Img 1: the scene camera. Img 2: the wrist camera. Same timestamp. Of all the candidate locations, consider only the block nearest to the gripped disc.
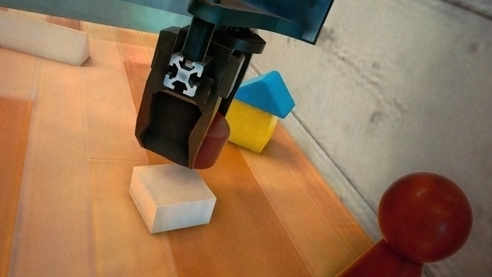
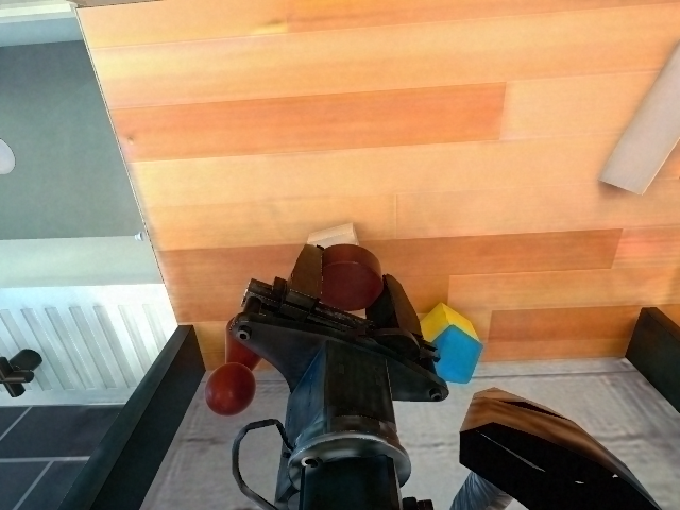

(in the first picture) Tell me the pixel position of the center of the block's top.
(174, 182)
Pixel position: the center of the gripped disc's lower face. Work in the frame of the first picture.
(176, 140)
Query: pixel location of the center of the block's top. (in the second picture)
(336, 257)
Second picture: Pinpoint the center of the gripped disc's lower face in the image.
(346, 269)
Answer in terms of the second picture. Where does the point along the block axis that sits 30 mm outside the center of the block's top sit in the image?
(334, 281)
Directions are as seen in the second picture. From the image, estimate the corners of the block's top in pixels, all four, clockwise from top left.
(306, 242), (353, 230), (365, 272), (320, 282)
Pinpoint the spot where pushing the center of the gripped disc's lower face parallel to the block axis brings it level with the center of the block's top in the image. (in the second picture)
(346, 255)
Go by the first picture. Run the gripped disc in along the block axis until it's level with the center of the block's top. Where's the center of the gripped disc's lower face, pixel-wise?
(169, 173)
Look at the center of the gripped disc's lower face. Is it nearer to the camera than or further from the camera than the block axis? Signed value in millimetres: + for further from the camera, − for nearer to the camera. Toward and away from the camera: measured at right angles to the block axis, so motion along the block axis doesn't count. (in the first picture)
+5.9
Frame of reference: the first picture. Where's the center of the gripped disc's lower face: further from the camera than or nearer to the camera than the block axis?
further
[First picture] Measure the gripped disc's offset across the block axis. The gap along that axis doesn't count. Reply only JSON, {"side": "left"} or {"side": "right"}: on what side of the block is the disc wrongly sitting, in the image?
{"side": "left"}
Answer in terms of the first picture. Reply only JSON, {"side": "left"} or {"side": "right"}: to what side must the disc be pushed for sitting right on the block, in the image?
{"side": "right"}
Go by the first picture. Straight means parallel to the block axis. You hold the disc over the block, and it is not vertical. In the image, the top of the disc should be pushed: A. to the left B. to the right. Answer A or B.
A
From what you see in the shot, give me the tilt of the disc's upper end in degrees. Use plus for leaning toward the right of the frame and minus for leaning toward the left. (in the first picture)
15.8°
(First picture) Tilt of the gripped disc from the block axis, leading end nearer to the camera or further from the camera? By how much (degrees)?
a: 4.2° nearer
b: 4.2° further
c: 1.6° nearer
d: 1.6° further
c
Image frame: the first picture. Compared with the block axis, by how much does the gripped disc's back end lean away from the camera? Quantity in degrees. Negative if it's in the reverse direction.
+1.6
